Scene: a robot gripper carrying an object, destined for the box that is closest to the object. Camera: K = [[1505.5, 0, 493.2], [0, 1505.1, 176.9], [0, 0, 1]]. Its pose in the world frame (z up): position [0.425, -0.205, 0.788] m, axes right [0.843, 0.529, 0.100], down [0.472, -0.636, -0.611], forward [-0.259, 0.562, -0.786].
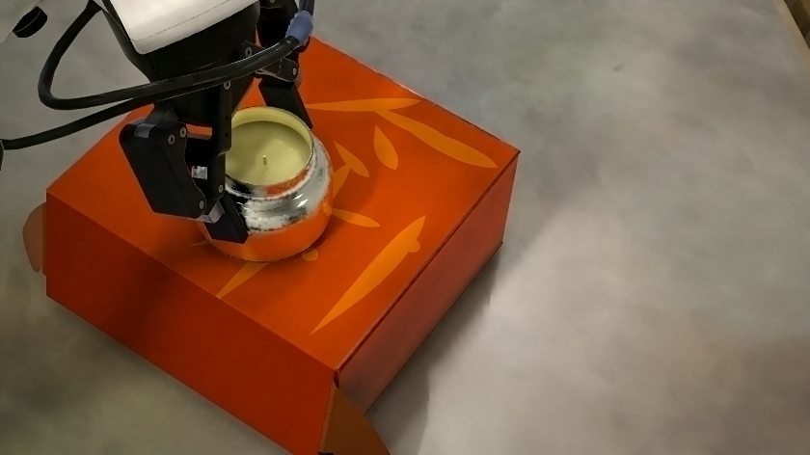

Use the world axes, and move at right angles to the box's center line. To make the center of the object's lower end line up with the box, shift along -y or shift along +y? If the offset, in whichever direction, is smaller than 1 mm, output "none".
+y

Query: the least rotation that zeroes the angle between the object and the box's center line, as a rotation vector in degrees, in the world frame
[0, -1, 0]

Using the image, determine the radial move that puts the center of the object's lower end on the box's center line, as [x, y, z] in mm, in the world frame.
[-6.8, 13.6, 0.0]

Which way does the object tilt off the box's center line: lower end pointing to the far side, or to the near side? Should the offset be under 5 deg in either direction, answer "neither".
neither

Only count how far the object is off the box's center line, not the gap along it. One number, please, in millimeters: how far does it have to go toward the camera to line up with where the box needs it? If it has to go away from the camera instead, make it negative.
-14.9 mm

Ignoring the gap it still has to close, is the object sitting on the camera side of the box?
Yes

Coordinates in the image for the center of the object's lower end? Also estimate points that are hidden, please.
[263, 208]

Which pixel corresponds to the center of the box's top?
[268, 191]

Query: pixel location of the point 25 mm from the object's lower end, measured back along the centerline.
[262, 183]

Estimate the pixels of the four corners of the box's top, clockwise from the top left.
[42, 191], [210, 37], [485, 192], [336, 372]

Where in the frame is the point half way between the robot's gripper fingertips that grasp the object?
[268, 192]

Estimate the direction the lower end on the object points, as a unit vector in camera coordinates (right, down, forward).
[-0.11, 0.61, 0.79]

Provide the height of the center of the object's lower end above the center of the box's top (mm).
3.3

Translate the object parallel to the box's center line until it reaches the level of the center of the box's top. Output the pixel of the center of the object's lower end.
[263, 211]

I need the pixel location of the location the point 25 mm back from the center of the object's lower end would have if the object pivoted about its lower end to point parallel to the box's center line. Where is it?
[262, 183]
